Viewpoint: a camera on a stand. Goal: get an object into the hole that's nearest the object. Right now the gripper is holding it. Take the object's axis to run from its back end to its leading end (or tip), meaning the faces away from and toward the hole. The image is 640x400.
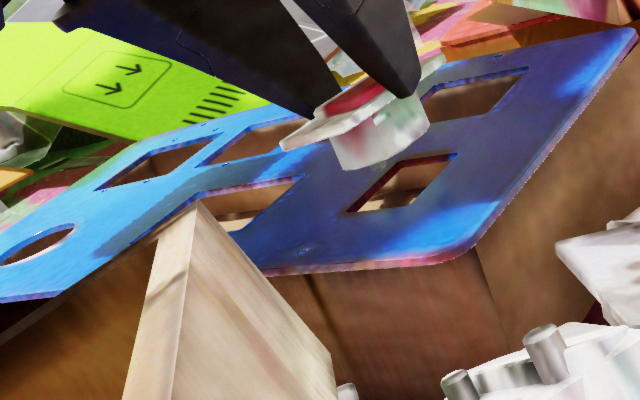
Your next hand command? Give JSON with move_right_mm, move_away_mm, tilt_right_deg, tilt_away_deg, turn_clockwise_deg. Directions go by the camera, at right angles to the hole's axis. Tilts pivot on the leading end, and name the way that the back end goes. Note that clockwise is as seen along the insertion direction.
{"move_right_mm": 0.8, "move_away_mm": -6.1, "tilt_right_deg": 4, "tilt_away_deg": -6, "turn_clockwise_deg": 0}
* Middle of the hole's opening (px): [403, 182]
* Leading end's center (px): [392, 158]
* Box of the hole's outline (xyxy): [344, 152, 460, 213]
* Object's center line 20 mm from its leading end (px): [362, 91]
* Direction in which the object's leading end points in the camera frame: [0.41, 0.89, 0.19]
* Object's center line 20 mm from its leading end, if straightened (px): [367, 91]
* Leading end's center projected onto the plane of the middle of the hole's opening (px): [398, 176]
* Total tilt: 7.4 deg
